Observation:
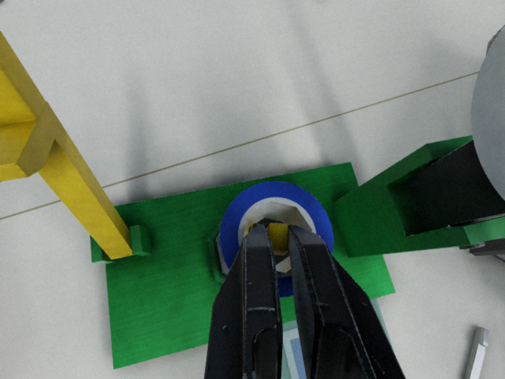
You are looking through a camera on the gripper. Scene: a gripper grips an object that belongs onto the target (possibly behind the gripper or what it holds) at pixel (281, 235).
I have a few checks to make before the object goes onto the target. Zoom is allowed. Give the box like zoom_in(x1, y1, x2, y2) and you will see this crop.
zoom_in(220, 200, 320, 300)
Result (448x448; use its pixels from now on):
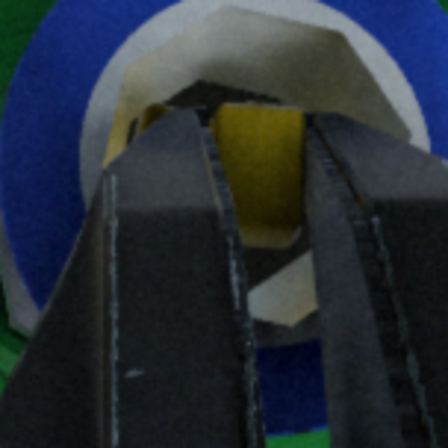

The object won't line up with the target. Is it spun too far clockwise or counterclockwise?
It's spun 2° too far counterclockwise.

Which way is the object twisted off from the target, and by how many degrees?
Counterclockwise, 2°

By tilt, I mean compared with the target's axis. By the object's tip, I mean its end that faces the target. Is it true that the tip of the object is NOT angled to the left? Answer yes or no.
yes

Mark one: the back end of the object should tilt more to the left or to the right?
right

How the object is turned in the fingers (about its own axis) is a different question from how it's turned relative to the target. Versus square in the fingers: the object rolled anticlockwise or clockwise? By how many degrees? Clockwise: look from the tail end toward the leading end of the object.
Clockwise, 6°

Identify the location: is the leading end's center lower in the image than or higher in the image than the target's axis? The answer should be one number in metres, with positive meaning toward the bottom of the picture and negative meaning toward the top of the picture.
0.004

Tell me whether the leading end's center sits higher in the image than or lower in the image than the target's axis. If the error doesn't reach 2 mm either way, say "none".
Lower

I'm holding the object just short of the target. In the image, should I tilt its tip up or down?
Up

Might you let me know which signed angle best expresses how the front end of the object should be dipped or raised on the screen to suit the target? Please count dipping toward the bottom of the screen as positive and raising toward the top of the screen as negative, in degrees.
-9°

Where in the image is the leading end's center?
(253, 187)

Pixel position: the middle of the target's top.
(273, 157)

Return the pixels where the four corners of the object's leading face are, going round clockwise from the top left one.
(212, 126), (299, 132), (295, 252), (205, 245)

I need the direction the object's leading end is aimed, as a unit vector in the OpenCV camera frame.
[0.02, 0.43, 0.90]

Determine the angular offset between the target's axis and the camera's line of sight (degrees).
13°

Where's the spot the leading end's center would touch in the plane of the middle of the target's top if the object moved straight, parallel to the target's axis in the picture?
(237, 196)
